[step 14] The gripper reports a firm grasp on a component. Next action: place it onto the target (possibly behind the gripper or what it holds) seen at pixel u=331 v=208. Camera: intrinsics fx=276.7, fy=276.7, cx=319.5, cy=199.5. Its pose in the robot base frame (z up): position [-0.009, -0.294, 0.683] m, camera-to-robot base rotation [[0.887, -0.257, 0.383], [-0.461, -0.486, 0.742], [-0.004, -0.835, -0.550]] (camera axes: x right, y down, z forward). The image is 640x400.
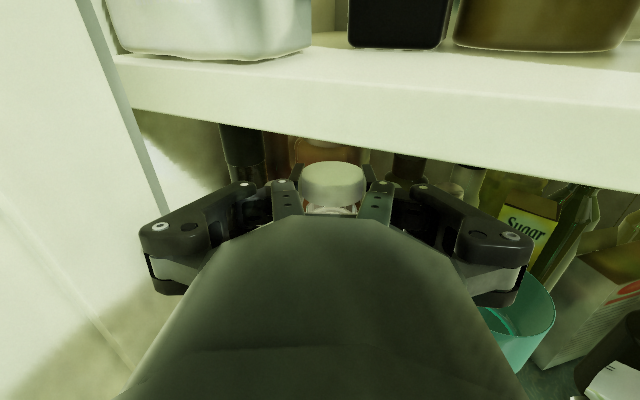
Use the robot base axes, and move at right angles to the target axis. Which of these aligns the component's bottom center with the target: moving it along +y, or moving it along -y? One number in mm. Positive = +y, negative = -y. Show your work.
Move right ≈ -0.2 mm, along [0.86, -0.50, 0.00]
Move farther from the camera ≈ 0.2 mm, along [0.50, 0.86, 0.00]
y: -0.2 × -0.5 + 0.2 × 0.86 = 0.3 mm
Answer: 0.3
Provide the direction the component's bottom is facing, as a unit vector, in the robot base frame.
[-0.04, -0.07, -1.00]
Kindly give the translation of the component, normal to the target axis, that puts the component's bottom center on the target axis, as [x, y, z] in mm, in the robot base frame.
[-0.1, 0.3, 0.0]
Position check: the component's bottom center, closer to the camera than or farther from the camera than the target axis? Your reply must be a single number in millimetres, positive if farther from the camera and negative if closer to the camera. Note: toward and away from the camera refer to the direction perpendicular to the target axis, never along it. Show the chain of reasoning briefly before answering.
Bottom at [332, 191], target at [331, 208]
Gap along the axis ≈ 13.4 mm
Pushed straight on, it lands at [331, 208]
Its miss has a component of 0.2 px closer to the camera
Scale that way ≈ 0.85 px/mm
Offset = 0.2 / 0.85 = 0.2 mm
Answer: -0.2
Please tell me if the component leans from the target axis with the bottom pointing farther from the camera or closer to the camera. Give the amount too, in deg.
closer, 5°
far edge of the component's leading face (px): [332, 178]
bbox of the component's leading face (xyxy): [301, 178, 363, 207]
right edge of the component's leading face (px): [363, 192]
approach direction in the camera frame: [0.00, 0.84, 0.55]
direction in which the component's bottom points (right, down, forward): [0.00, 0.88, 0.48]
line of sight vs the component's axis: 63°
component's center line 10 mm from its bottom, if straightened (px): [332, 178]
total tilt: 5°
